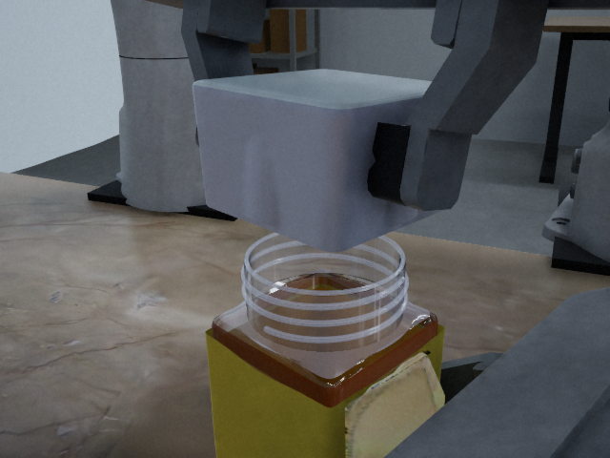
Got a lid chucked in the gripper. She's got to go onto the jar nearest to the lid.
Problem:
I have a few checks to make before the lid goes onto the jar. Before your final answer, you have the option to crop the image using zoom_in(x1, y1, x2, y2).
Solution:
zoom_in(180, 70, 510, 400)
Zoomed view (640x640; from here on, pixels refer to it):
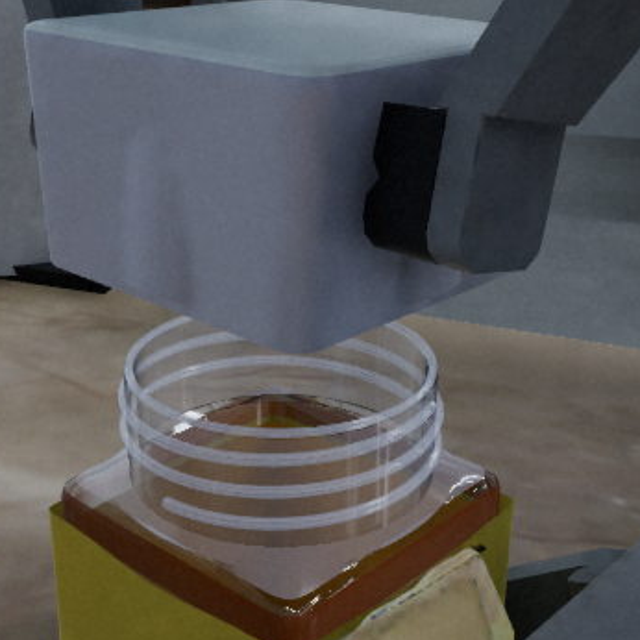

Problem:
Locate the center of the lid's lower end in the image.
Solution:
[284, 264]

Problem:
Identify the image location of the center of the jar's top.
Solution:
[280, 357]

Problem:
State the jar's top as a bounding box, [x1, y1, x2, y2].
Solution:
[124, 299, 437, 431]

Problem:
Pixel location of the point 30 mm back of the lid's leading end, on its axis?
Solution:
[291, 60]

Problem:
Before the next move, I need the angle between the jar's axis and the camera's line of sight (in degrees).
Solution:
65 deg

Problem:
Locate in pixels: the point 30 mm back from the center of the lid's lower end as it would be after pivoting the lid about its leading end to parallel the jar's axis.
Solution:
[283, 61]

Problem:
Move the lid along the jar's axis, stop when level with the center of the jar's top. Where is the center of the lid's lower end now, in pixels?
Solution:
[284, 357]

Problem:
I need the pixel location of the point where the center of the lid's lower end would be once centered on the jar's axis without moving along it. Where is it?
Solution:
[279, 264]

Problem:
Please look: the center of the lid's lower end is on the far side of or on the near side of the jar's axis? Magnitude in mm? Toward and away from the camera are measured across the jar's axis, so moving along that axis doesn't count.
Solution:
Near side, 0.1 mm

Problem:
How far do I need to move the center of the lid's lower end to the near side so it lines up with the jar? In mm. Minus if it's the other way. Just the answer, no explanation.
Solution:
-0.1

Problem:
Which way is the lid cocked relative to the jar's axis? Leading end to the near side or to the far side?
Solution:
Near side

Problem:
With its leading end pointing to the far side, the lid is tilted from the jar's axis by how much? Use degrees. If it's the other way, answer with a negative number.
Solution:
-2

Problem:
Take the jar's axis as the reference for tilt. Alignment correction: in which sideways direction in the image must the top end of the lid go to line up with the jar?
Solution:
Left

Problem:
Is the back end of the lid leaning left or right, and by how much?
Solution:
Right, 2°
